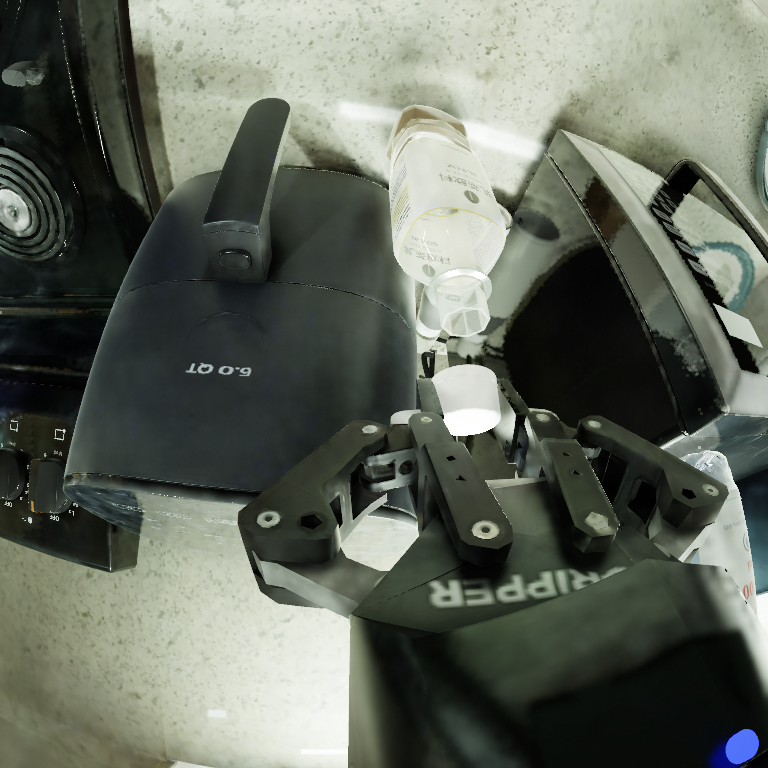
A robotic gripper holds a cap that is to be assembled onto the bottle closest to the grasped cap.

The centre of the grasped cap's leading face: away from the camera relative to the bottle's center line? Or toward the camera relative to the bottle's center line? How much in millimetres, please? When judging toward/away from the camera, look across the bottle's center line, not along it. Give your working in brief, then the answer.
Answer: Leading end at (463, 382), bottle at (465, 322)
Gap along the axis ≈ 30.8 mm
Pushed straight on, it lands at (455, 326)
Its miss has a component of 1.9 px away from the camera
Scale that way ≈ 1.27 px/mm
Offset = 1.9 / 1.27 = 1.5 mm
So: Away, 1.5 mm
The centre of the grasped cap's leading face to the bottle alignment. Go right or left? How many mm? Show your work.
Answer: Leading end at (463, 382), bottle at (465, 322)
Gap along the axis ≈ 30.8 mm
Pushed straight on, it lands at (455, 326)
Its miss has a component of 10.9 px left
Scale that way ≈ 2.08 px/mm
Offset = 10.9 / 2.08 = 5.2 mm
So: Right, 5.2 mm
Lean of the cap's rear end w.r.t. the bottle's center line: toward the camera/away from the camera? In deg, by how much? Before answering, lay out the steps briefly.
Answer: If it were straight, the cap would be seen about 61° from end-on
It's seen about 61° from end-on
Its rear end leans 61 - 61 = 0°
So: 0 degrees
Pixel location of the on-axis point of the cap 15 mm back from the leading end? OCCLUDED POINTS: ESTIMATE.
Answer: (466, 413)
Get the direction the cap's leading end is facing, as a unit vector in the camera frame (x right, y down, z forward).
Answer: [0.01, -0.87, 0.50]
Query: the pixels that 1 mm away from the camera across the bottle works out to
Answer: 1.3
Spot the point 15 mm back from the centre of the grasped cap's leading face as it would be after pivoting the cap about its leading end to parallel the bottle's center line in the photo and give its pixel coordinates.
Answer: (467, 413)
